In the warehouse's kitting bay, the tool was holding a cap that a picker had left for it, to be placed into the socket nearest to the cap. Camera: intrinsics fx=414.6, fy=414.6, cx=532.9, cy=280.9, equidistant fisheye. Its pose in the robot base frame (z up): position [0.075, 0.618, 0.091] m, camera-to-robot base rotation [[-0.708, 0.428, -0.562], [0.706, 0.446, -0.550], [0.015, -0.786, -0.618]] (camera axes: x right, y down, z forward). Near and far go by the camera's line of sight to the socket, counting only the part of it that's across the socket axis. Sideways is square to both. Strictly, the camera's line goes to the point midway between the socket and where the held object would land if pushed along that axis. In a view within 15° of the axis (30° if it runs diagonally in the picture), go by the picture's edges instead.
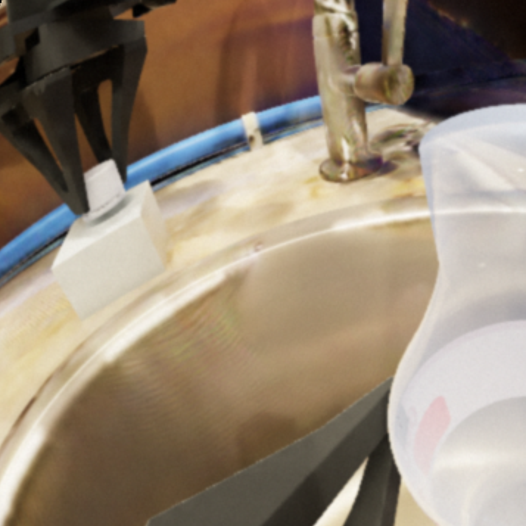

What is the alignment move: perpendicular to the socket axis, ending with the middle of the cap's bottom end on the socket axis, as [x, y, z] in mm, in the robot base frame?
[-3.0, 3.5, 0.0]

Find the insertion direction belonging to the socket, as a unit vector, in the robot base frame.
[0.00, 0.00, -1.00]

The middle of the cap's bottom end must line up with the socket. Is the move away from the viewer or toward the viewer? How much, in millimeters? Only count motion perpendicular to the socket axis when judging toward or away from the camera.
Can't tell exactly from this view: probably between 10.0 mm toward and 7.0 mm away. A closer look or another angle would help.
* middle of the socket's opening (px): (109, 210)
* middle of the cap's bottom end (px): (104, 206)
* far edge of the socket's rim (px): (107, 204)
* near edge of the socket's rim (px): (112, 216)
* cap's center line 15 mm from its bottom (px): (95, 183)
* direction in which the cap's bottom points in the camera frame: [-0.01, 0.78, 0.63]
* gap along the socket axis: 2.4 mm
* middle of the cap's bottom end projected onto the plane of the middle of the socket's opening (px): (106, 210)
